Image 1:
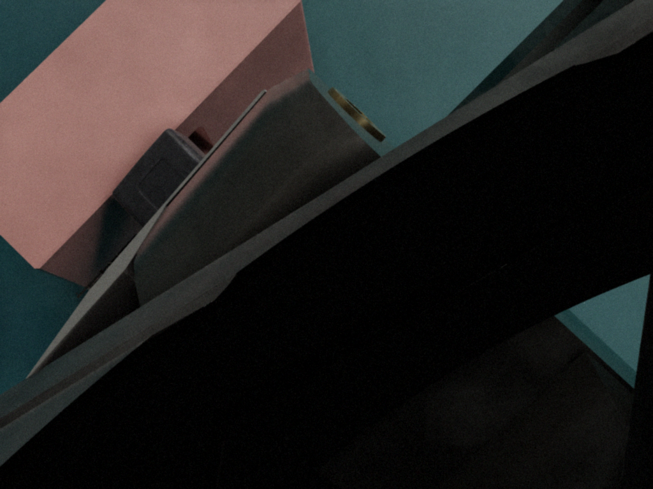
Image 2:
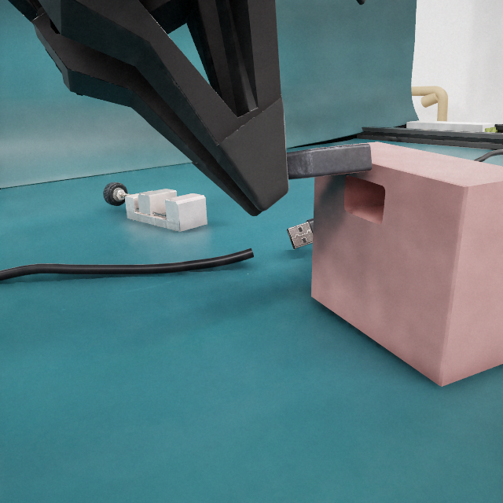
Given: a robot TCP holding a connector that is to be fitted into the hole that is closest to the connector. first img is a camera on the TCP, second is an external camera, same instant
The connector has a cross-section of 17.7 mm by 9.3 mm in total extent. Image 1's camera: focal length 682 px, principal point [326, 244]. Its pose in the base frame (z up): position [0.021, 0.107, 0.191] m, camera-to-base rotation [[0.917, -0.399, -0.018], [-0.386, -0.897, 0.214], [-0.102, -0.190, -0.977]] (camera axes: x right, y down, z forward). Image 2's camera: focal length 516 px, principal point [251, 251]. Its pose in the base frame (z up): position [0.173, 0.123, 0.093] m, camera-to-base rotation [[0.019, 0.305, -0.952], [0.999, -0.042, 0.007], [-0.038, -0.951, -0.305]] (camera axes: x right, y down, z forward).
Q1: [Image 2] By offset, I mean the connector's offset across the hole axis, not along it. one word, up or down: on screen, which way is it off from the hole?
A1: up

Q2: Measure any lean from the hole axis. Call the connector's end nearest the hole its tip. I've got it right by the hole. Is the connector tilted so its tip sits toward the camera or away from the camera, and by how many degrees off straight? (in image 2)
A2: Tip toward the camera, 3.3°

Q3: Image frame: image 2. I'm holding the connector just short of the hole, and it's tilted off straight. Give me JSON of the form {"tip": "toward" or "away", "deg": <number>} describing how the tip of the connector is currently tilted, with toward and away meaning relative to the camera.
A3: {"tip": "toward", "deg": 3.3}

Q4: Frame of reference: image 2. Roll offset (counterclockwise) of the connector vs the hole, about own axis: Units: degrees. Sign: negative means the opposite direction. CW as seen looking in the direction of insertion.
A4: 14.3

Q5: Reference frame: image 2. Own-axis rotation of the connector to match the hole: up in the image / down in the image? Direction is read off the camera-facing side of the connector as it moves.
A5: Down

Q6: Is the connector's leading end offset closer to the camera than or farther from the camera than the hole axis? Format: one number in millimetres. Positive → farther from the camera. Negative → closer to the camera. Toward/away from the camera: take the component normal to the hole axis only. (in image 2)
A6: -1
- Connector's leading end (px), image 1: [148, 163]
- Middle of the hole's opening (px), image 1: [173, 173]
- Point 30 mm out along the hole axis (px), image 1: [274, 262]
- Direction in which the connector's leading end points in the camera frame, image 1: [-0.70, -0.68, 0.21]
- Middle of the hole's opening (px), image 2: [363, 199]
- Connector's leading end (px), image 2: [357, 158]
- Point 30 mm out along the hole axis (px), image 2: [290, 210]
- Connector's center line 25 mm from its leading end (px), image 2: [293, 165]
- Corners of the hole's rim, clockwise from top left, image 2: [345, 174], [385, 186], [382, 226], [343, 210]
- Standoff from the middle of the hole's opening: 1 mm
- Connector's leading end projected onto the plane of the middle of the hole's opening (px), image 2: [361, 158]
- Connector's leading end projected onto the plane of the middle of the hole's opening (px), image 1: [143, 159]

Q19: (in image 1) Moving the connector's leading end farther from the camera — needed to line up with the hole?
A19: Yes

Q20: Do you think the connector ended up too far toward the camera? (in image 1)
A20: Yes
